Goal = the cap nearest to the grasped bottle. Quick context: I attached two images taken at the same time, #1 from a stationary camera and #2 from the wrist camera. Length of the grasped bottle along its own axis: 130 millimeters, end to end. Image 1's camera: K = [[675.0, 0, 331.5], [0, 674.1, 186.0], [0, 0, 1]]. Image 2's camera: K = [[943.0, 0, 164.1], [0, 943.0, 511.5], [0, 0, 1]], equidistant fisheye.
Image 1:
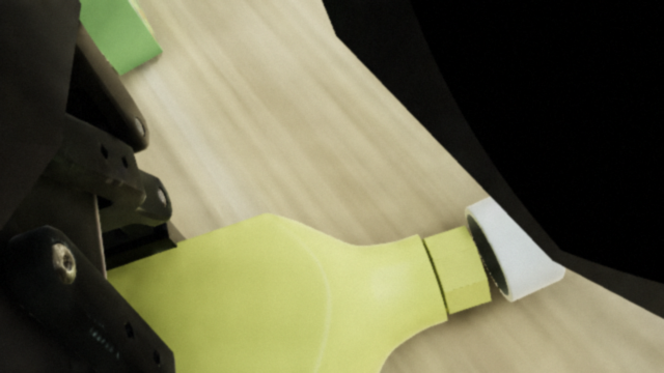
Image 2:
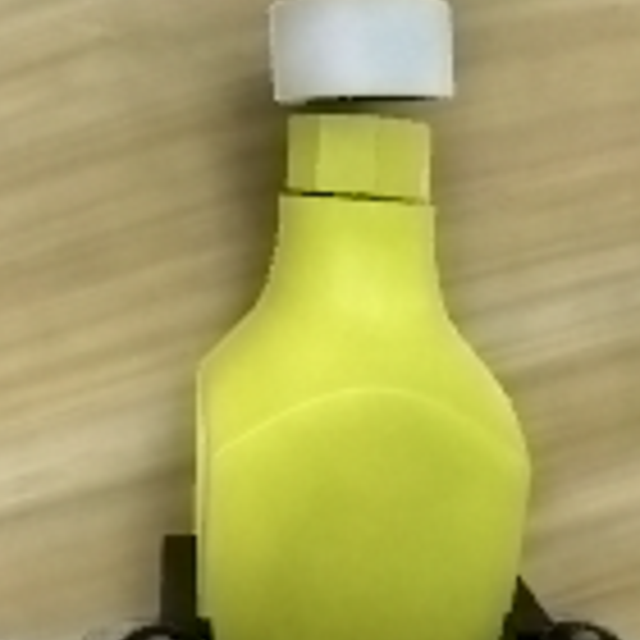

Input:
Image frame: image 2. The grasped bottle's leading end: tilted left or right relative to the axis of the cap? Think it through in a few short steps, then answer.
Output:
Leading end at [361, 120]
50 mm back along its center line: [344, 439]
If it were straight, that would be at [371, 434]
The difference has a component of 26.2 px left
At about 6.18 px/mm, that's 26.2 / 6.18 = 4.2 mm
Its rear end leans asin(4.2 / 50) = 5° that way, so its leading end points right
Answer: right

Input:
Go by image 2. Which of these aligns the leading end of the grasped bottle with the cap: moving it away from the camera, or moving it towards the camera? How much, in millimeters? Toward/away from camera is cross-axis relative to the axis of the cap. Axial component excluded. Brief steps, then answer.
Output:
Image 2: leading end at [361, 120], cap at [364, 98]
Image 1: leading end at [476, 262], cap at [487, 254]
Let g be the gap along the axis, d the offset away from image 2's camera, and s the offset to the right in image 2
s ≈ -0.6 mm
In image 2 it looks 3.5 mm out along the axis: 1.0 g + 0.03 d = 3.5
In image 1 it looks 0.6 mm across the axis (down is positive): 0.52 d + 0.85 s = 0.6
Solving: g = 3.4 mm, d = 2.1 mm
Answer: towards, 2.1 mm

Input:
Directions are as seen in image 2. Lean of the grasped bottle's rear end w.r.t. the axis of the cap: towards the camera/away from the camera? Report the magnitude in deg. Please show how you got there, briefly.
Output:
If it were straight, the grasped bottle would be seen about 89° from end-on
It's seen about 86° from end-on
Its rear end leans 89 - 86 = 3° towards the camera, so its leading end points away from the camera
Answer: towards, 3 degrees

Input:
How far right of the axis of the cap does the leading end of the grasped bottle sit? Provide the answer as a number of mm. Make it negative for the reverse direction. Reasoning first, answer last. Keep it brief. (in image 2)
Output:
Leading end at [361, 120], cap at [364, 98]
Gap along the axis ≈ 3.4 mm
Pushed straight in, it lands at [360, 98]
Its miss has a component of 4.0 px left
Scale that way ≈ 6.69 px/mm
Offset = 4.0 / 6.69 = 0.6 mm
Answer: -0.6
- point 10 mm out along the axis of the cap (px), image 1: [452, 270]
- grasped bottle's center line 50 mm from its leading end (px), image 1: [296, 323]
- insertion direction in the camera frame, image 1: [0.90, -0.43, -0.01]
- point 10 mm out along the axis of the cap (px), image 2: [368, 164]
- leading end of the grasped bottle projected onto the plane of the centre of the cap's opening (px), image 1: [487, 257]

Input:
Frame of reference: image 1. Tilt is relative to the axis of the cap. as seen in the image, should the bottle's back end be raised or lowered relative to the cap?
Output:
it should be lowered.

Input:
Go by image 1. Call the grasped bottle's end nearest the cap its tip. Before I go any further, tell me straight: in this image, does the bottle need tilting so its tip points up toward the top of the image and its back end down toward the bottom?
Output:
Yes
